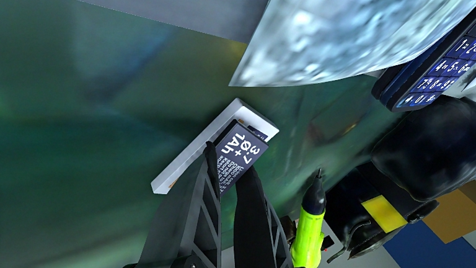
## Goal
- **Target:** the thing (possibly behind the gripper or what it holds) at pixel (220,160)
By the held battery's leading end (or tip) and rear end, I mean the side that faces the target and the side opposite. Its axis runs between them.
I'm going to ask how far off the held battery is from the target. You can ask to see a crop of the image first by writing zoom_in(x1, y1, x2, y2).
zoom_in(50, 10, 290, 250)
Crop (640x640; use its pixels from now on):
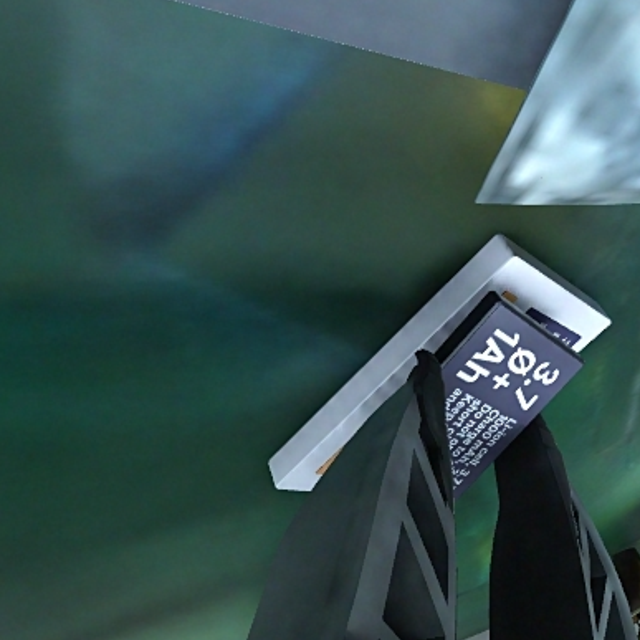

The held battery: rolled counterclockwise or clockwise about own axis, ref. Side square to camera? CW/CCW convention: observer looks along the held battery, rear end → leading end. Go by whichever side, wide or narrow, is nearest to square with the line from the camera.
counterclockwise

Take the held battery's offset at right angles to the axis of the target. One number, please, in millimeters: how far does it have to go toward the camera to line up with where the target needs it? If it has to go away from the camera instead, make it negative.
-16.5 mm

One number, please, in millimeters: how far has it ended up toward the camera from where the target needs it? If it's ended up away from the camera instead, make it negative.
+16.5 mm

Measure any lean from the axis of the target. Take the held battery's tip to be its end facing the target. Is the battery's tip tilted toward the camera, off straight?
No.

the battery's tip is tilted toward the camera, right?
no

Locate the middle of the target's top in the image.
[454, 402]

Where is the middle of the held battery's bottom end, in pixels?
[462, 404]

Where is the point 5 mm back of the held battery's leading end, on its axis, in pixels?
[469, 417]

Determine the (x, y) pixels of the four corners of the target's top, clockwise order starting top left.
[272, 491], [516, 254], [615, 322], [411, 501]

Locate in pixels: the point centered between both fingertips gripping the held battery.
[464, 402]

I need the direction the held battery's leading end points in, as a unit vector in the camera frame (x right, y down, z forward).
[-0.40, -0.52, 0.76]

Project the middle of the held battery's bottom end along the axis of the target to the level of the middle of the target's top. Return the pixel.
[443, 369]
